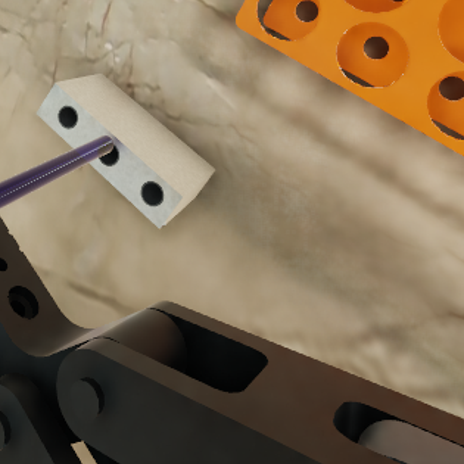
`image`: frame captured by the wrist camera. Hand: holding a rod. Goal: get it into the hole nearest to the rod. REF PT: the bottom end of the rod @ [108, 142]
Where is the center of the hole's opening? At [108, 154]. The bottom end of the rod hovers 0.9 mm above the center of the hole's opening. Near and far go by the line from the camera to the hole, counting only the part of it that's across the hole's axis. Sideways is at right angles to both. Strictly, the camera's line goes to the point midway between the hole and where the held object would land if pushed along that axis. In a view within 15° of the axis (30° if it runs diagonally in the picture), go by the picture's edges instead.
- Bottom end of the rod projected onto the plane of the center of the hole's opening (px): [109, 142]
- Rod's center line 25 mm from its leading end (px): [75, 158]

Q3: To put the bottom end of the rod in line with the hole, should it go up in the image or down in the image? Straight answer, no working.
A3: Down

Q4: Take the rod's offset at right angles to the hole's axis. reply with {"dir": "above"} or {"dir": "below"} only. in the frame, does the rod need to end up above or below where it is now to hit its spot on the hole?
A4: {"dir": "below"}
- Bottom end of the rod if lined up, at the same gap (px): [107, 154]
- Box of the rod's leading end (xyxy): [101, 135, 115, 150]

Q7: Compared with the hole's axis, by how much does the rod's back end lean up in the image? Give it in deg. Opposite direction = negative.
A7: -1

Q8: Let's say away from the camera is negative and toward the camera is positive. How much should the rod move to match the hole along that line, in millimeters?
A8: -2 mm
